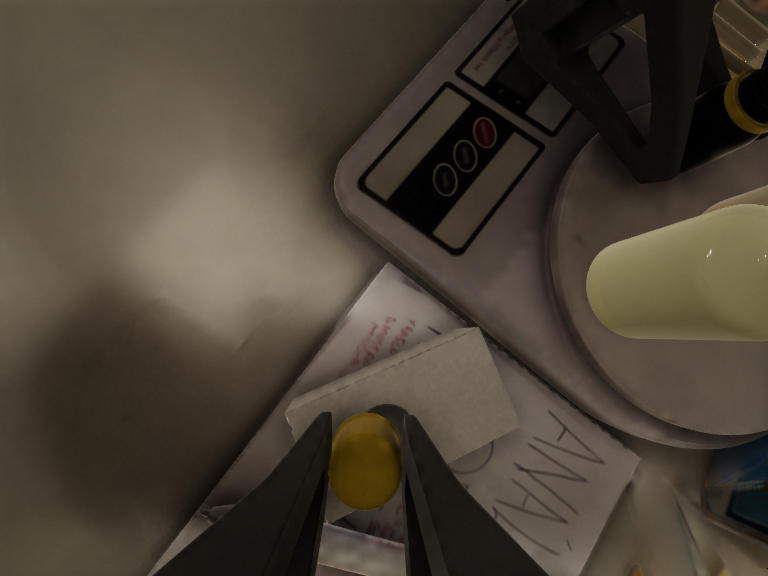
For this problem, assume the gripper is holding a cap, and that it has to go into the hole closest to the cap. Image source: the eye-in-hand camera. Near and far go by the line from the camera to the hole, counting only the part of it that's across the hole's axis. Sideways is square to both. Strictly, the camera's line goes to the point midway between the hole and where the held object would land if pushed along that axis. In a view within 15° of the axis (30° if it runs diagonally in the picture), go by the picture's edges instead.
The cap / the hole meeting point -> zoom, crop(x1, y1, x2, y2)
crop(280, 340, 460, 520)
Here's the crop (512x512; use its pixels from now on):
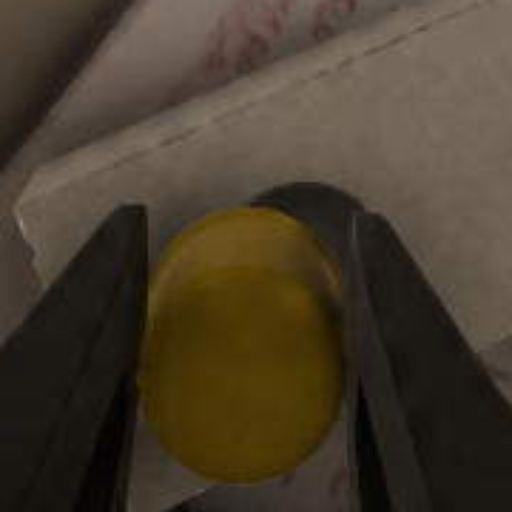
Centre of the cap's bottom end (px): (247, 310)
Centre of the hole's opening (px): (302, 279)
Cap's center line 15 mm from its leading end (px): (243, 361)
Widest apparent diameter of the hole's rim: 199 px
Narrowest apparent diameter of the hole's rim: 185 px
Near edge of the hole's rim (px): (266, 190)
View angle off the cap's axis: 17.0°
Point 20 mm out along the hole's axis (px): (330, 332)
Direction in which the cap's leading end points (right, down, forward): [-0.02, 0.12, 0.99]
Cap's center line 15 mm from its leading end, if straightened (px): (261, 358)
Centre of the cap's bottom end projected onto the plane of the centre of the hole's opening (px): (237, 276)
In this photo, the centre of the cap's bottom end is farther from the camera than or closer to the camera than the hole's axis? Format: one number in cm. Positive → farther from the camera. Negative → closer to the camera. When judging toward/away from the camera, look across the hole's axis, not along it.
-0.4
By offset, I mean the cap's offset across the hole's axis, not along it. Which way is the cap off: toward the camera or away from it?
Toward the camera, 4 mm.
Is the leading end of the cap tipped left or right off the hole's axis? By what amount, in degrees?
Right, 6.2°
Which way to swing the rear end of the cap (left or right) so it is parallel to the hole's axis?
Right
